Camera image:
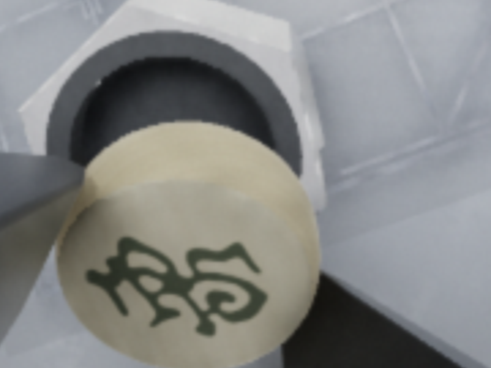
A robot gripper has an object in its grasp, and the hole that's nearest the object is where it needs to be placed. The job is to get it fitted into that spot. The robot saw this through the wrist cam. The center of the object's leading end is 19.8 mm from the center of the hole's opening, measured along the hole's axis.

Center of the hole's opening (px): (171, 158)
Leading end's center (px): (193, 217)
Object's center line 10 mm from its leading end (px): (186, 265)
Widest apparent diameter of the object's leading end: 233 px
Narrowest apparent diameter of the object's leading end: 184 px
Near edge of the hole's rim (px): (205, 62)
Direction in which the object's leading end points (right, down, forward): [0.07, -0.42, 0.90]
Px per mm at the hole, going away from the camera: 5.1
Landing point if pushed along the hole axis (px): (207, 166)
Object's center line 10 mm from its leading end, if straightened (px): (183, 252)

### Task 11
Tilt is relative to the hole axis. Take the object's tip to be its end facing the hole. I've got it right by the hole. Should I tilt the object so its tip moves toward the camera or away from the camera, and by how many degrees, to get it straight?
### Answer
Tip away from the camera, 11°

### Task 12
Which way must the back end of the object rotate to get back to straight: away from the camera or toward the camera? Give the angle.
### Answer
Toward the camera, 11°

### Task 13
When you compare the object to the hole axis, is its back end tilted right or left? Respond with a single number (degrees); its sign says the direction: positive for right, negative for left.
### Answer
+6
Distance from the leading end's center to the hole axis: 7 mm
